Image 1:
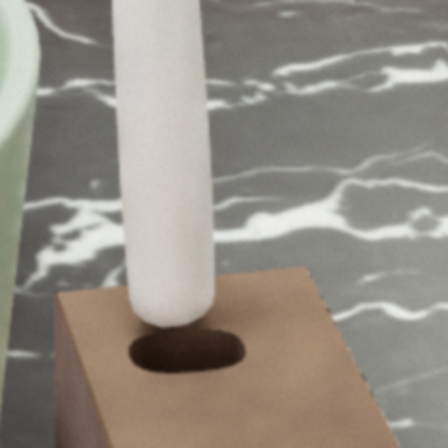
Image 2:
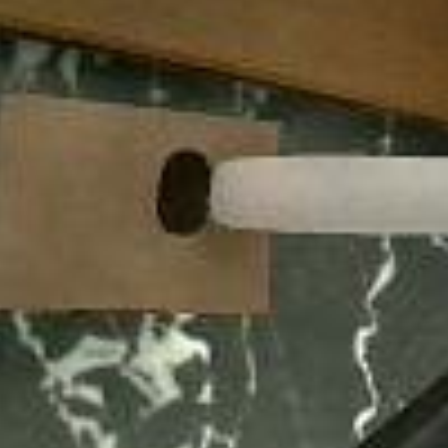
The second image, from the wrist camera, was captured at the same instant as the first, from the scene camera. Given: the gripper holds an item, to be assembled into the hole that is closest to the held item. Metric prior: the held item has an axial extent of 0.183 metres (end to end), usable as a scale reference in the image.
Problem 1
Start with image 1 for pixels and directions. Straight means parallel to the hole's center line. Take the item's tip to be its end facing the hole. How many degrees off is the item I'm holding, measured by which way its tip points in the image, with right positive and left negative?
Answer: 5°

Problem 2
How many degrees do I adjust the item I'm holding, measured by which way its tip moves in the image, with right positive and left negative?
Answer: -5°

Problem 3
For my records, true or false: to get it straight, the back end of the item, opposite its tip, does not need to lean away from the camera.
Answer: True

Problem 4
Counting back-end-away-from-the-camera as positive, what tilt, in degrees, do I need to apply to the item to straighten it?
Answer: -11 degrees

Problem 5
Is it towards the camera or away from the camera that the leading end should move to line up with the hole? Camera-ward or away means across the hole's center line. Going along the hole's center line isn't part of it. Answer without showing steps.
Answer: Towards
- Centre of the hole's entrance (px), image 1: (187, 350)
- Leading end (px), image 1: (174, 325)
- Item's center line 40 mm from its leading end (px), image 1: (159, 75)
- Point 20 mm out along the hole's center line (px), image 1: (190, 237)
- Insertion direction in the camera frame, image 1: [-0.06, 0.86, 0.50]
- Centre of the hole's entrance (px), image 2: (184, 192)
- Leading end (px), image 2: (215, 192)
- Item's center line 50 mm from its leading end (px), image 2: (373, 194)
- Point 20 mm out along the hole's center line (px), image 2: (216, 194)
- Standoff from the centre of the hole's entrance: 0.3 mm
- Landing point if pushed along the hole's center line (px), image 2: (215, 192)
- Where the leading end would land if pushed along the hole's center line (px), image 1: (174, 327)

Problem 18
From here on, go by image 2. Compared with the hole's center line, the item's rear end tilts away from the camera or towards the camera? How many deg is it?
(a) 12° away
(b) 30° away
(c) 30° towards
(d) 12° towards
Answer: a

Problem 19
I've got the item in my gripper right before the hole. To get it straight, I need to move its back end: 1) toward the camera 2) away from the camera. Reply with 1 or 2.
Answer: 1

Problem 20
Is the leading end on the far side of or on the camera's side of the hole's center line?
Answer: Far side

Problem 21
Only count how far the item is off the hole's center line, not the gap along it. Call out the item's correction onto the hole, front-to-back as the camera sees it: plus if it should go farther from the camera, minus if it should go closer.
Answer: -6.7 mm
